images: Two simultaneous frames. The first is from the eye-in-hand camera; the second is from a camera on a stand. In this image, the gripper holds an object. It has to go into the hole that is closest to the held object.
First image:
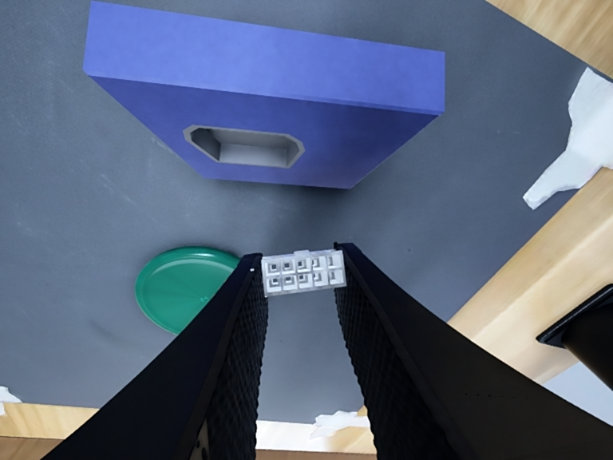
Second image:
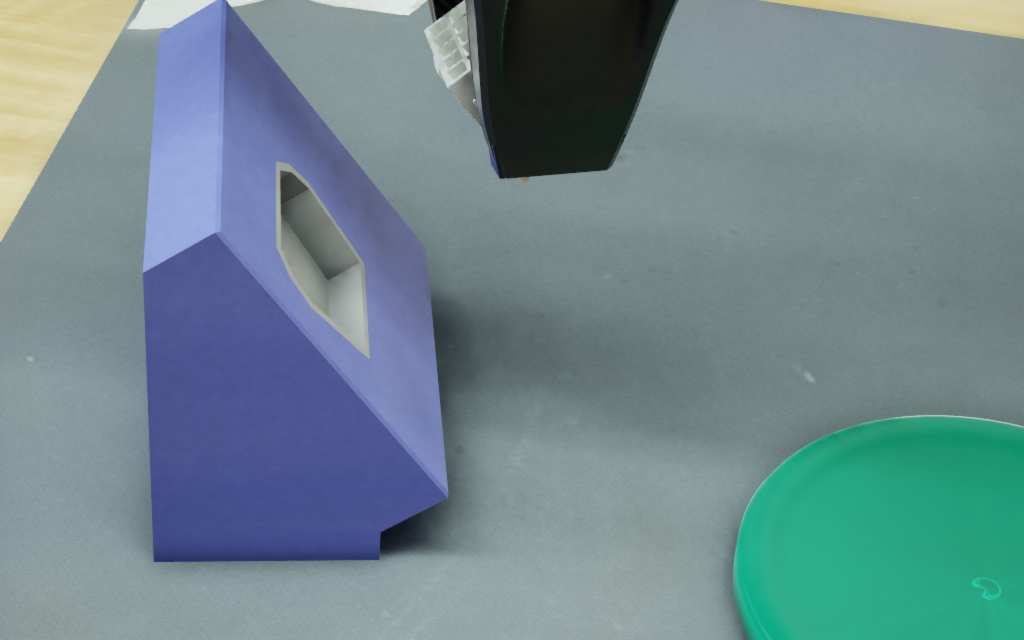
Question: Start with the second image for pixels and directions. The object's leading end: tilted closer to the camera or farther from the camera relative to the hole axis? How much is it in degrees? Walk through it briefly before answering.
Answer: If it were straight, the object would be seen about 76° from end-on
It's seen about 82° from end-on
Its rear end leans 82 - 76 = 6° farther from the camera, so its leading end points closer to the camera
Final answer: 6° closer
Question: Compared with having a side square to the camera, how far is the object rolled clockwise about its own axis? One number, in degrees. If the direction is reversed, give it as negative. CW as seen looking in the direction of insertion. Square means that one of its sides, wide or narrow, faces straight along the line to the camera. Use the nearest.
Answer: -29
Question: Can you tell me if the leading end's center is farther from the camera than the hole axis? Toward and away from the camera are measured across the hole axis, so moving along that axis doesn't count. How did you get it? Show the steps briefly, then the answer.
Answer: The second image: leading end at [469, 108], hole at [322, 257]
The first image: leading end at [298, 251], hole at [248, 150]
Let g be the gap along the axis, d the offset away from the second image's camera, and s the offset downward in the second image
s ≈ -10.4 mm
In the second image it looks 35.1 mm out along the axis: 0.95 g + 0.32 d = 35.1
In the first image it looks 17.6 mm across the axis (right is positive): 0.93 d - 0.38 s = 17.6
Solving: g = 32.0 mm, d = 14.7 mm
Final answer: yes
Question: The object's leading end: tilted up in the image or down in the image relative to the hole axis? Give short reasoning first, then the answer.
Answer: Leading end at [469, 108]
10 mm back along its center line: [515, 74]
If it were straight, that would be at [518, 81]
The difference has a component of 7.3 px up in the image
At about 5.76 px/mm, that's 7.3 / 5.76 = 1.3 mm
Its rear end leans asin(1.3 / 10) = 7° that way, so its leading end points down in the image
Final answer: down
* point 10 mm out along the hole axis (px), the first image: [246, 180]
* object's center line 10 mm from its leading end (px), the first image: [302, 283]
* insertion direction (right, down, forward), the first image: [0.05, -1.00, 0.07]
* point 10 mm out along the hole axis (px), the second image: [370, 231]
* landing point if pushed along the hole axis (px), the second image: [316, 193]
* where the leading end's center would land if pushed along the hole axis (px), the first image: [303, 154]
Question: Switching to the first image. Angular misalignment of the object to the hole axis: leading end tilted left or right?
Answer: left
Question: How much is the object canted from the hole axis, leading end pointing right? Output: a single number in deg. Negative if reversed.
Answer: -8
